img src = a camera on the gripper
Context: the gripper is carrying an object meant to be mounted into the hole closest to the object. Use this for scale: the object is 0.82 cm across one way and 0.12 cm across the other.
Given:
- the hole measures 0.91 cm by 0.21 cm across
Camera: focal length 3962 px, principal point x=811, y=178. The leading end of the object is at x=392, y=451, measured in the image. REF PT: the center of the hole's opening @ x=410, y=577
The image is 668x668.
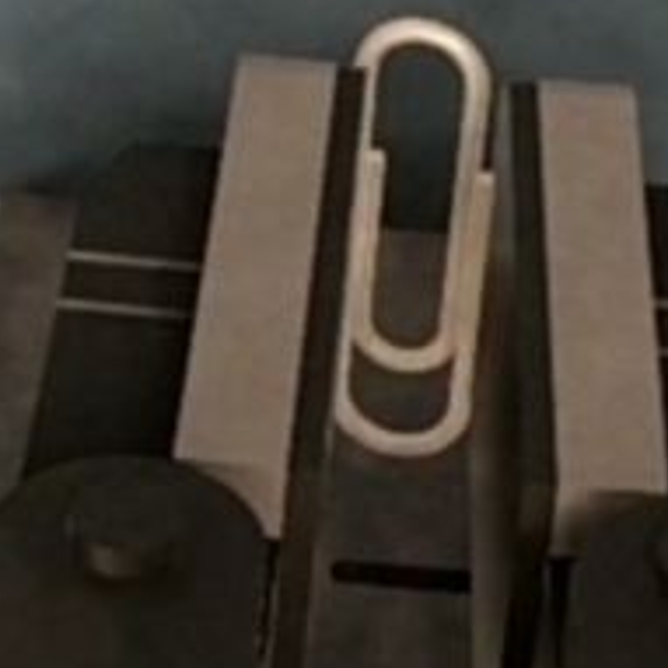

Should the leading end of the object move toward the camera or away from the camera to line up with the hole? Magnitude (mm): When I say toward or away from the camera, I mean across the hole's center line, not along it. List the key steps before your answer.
Leading end at x=392, y=451, hole at x=410, y=577
Gap along the axis ≈ 5.4 mm
Pushed straight in, it lands at x=385, y=526
Its miss has a component of 48.9 px away from the camera
Scale that way ≈ 11.17 px/mm
Offset = 48.9 / 11.17 = 4.4 mm
Final answer: 4.4 mm toward
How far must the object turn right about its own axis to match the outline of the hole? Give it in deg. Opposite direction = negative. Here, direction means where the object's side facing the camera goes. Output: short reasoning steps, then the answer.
Across its leading end, its midline runs from x=337, y=440 to x=446, y=462
Matched to the hole, that would run from x=335, y=446 to x=448, y=456
So it's rolled about 10° left
Final answer: 10
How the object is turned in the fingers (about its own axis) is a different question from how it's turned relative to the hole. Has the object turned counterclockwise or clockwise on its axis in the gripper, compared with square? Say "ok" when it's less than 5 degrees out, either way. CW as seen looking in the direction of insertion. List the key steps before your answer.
Across its leading end, its midline runs from x=337, y=440 to x=446, y=462
Square in the fingers, that would run from x=335, y=447 to x=448, y=455
So it's rolled about 12° clockwise
Final answer: clockwise
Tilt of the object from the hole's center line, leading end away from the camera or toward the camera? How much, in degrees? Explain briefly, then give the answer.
Leading end at x=392, y=451
20 mm back along its center line: x=422, y=158
If it were straight, that would be at x=420, y=155
The difference has a component of 3.2 px toward the camera
At about 10.25 px/mm, that's 3.2 / 10.25 = 0.3 mm
Its tail end leans asin(0.3 / 20) = 1° that way, so its leading end points away from the camera
Final answer: 1 degree away
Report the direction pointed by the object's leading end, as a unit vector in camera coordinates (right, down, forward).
[-0.14, 0.82, 0.55]
